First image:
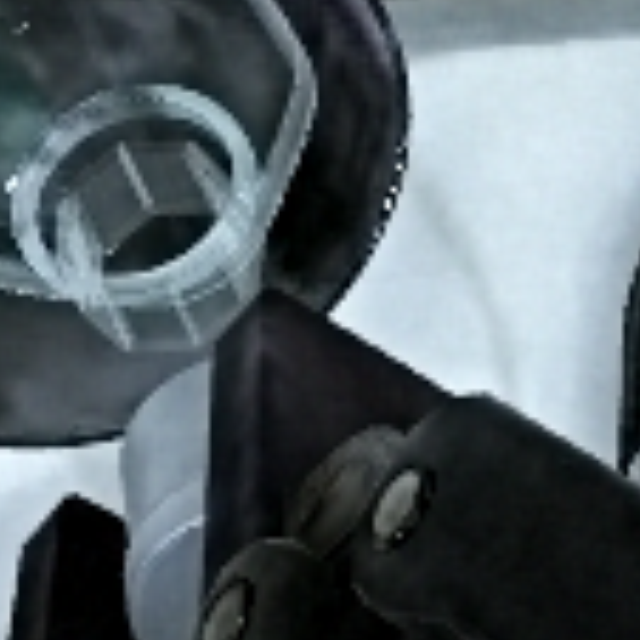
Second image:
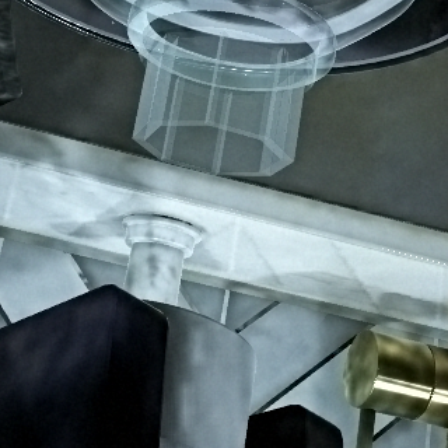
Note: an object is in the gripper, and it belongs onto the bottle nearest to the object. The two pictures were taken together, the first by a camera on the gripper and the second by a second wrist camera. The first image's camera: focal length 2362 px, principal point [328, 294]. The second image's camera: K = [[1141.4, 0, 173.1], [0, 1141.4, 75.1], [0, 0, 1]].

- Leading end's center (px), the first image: [253, 452]
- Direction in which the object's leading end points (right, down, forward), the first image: [-0.12, -0.61, 0.78]
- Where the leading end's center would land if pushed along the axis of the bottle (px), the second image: [182, 146]
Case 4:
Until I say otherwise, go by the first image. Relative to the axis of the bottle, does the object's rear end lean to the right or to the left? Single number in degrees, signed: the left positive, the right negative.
12
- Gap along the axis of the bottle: 22 mm
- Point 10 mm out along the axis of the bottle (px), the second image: [197, 236]
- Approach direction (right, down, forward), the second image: [0.17, -0.91, 0.38]
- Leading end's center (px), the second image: [147, 343]
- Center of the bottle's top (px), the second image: [212, 150]
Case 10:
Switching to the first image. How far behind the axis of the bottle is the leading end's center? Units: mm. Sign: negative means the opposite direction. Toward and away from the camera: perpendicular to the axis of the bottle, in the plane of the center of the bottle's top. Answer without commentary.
3
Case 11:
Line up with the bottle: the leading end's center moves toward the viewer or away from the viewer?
Toward
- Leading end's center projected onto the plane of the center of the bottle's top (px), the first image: [183, 304]
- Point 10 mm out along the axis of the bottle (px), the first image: [205, 341]
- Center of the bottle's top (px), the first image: [174, 278]
